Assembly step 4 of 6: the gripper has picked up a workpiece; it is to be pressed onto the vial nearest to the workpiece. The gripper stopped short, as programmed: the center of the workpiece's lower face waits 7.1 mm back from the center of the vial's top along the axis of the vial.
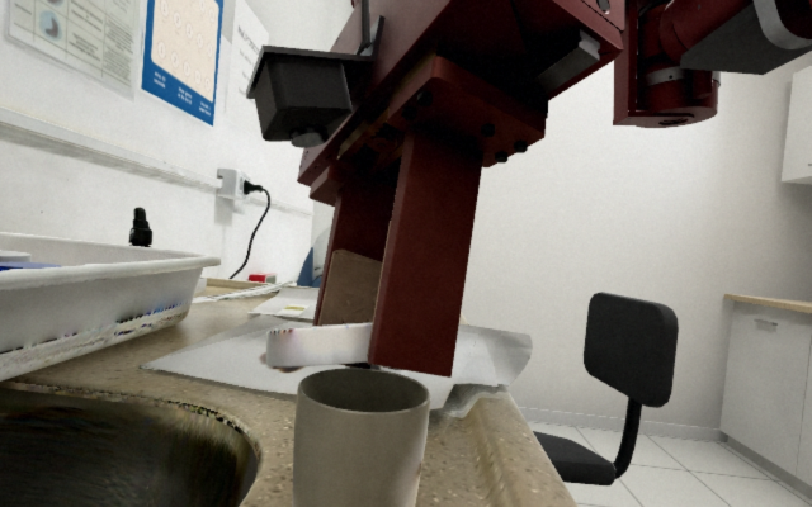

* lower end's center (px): [341, 359]
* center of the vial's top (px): [365, 387]
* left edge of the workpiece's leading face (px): [267, 364]
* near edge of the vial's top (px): [365, 413]
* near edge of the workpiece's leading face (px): [335, 364]
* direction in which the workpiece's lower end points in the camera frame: [0.06, 0.98, -0.17]
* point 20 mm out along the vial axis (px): [372, 320]
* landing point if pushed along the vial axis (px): [339, 382]
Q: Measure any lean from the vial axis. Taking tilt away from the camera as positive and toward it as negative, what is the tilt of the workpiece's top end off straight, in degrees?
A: +12°
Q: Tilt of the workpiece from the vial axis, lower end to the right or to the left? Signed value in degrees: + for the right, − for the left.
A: 8
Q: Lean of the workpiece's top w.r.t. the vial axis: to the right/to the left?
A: left
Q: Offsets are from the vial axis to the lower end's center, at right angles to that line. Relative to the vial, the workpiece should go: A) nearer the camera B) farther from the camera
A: A
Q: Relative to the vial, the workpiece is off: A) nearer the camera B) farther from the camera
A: B
